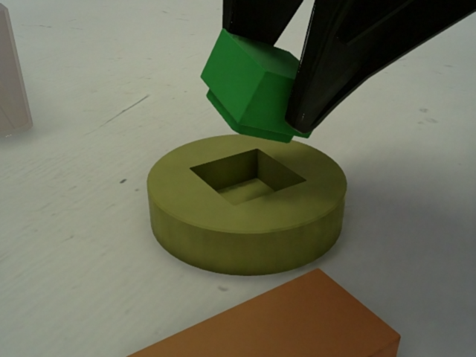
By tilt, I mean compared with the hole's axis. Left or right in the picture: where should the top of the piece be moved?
Left

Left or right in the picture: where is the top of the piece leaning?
Right

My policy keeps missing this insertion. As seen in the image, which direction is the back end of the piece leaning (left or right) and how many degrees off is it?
Right, 25.9 degrees

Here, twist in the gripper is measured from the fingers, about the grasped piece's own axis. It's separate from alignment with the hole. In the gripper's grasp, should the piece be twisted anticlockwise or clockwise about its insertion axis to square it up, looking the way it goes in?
Anticlockwise

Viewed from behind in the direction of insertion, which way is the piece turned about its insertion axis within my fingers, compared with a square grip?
Clockwise

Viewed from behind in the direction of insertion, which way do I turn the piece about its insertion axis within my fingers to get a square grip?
Anticlockwise

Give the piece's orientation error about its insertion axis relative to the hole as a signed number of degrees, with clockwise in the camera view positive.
3.9°
